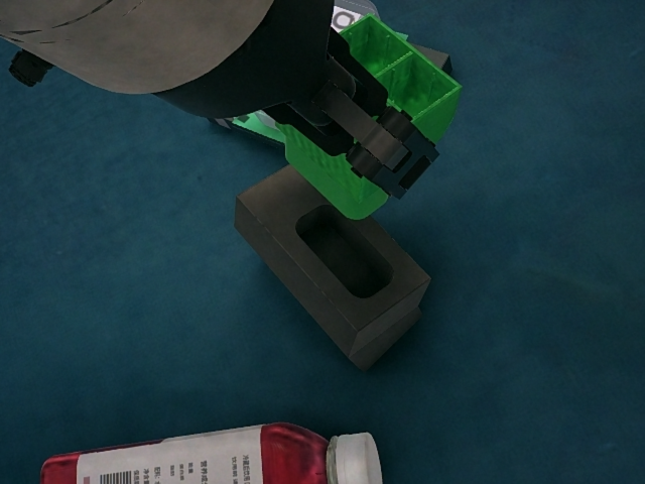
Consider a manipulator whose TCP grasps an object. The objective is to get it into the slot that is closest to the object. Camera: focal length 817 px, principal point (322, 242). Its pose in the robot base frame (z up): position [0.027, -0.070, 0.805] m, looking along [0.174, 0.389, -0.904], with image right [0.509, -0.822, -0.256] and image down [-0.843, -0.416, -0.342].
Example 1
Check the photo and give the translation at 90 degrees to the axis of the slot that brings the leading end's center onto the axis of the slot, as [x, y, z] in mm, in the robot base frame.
[-13.9, -20.3, 0.6]

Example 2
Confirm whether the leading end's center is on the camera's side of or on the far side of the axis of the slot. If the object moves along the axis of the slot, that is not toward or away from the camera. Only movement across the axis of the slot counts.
Far side
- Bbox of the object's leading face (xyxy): [278, 126, 395, 226]
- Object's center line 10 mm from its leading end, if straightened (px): (338, 162)
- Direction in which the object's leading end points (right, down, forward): [-0.03, 0.51, 0.86]

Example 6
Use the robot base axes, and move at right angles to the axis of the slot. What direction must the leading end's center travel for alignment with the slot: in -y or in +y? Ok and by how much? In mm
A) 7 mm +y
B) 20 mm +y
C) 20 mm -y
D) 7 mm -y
C
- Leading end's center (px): (336, 174)

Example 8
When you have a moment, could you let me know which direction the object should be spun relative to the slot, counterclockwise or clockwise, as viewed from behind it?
Clockwise

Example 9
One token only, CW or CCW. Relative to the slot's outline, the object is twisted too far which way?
CCW

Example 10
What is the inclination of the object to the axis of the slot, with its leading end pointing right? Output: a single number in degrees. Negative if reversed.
5

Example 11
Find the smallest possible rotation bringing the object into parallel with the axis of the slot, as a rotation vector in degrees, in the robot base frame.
[4, 3, -1]

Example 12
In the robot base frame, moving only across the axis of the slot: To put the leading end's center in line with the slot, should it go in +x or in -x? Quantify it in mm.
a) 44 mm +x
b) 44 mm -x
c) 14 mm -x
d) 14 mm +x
c
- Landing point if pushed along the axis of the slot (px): (326, 213)
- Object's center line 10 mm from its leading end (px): (336, 162)
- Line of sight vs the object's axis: 36°

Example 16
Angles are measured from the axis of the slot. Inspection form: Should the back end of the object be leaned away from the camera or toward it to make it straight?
The back end should be leaned 2° away from the camera.

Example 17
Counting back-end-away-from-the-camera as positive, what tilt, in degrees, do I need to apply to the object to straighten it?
2 degrees
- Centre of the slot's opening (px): (344, 249)
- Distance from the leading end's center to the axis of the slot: 25 mm
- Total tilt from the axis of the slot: 5°
